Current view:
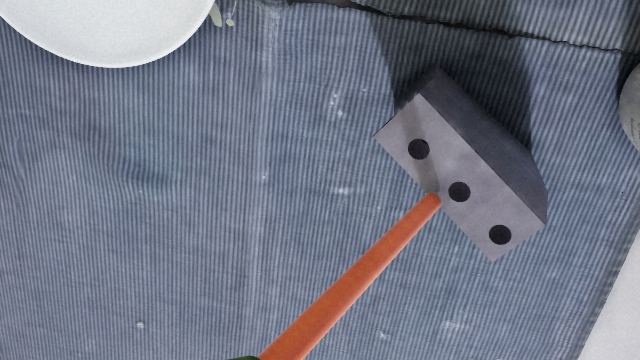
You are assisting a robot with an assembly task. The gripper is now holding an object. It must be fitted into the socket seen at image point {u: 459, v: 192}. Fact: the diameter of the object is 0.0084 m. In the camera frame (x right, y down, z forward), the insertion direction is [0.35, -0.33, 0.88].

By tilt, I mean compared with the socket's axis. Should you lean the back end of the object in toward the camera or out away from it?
away
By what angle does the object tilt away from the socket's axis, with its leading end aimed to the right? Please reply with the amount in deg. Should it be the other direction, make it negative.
6
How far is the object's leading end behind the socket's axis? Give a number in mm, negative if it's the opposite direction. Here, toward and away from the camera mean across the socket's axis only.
8
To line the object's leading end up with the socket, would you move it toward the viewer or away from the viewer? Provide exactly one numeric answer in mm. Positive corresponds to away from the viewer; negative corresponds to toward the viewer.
-8
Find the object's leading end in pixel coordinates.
x=432, y=200
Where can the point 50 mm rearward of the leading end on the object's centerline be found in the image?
x=397, y=237
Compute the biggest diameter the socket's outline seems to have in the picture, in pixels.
23 px
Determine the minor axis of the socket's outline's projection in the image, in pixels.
20 px
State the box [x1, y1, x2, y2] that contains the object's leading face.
[423, 191, 442, 209]
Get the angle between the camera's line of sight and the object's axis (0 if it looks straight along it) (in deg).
22 degrees
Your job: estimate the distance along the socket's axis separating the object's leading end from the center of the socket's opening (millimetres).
3 mm
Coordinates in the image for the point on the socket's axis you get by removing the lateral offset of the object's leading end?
x=458, y=194
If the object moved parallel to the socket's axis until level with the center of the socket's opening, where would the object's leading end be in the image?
x=434, y=198
